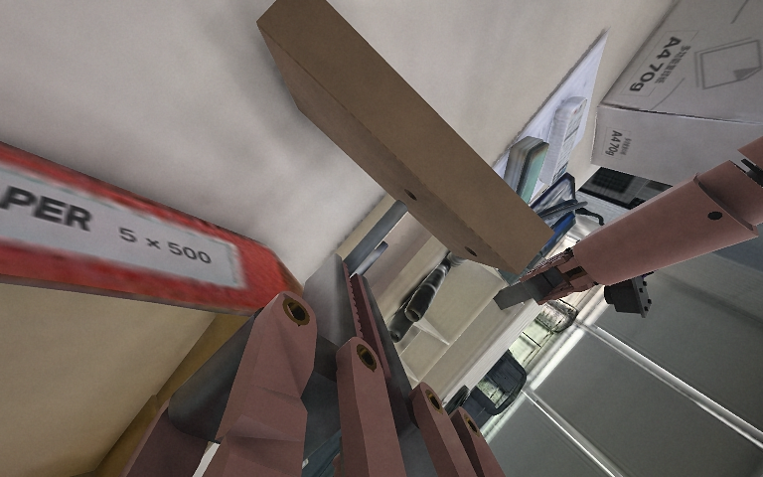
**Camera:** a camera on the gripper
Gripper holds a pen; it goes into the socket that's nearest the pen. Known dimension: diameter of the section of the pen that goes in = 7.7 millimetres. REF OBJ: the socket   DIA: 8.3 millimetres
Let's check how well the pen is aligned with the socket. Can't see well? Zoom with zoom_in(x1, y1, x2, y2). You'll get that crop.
zoom_in(350, 170, 450, 270)
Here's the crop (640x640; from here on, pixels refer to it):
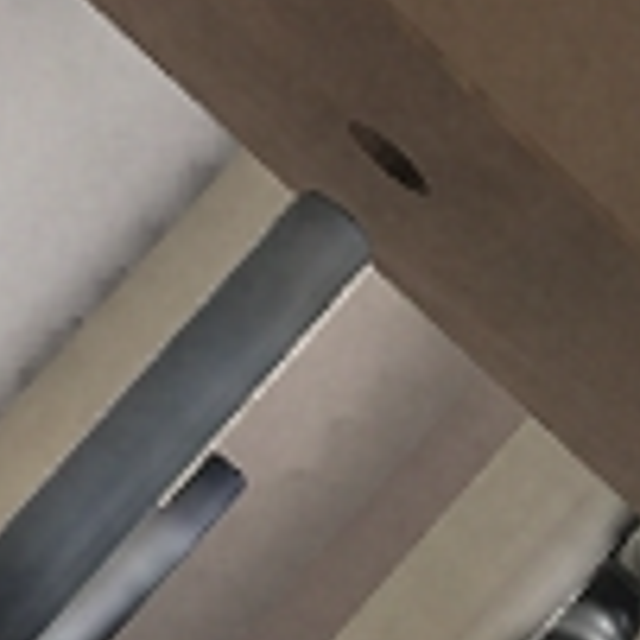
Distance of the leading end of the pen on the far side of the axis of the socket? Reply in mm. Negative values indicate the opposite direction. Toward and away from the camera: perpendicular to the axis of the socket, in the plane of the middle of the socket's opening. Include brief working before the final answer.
Leading end at x=341, y=219, socket at x=388, y=158
Gap along the axis ≈ 6.2 mm
Pushed straight in, it lands at x=393, y=161
Its miss has a component of 1.0 px towards the camera
Scale that way ≈ 3.04 px/mm
Offset = 1.0 / 3.04 = 0.3 mm
Final answer: -0.3
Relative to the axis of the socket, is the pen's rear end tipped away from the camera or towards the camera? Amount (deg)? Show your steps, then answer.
If it were straight, the pen would be seen about 79° from end-on
It's seen about 74° from end-on
Its rear end leans 79 - 74 = 5° towards the camera, so its leading end points away from the camera
Final answer: 5° towards
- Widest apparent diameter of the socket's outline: 106 px
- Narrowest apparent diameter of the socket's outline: 25 px
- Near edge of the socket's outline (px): x=397, y=148
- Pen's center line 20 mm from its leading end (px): x=173, y=408
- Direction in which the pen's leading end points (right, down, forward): [0.66, -0.75, 0.11]
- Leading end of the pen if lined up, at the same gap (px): x=336, y=216
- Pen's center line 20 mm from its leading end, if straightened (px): x=171, y=408
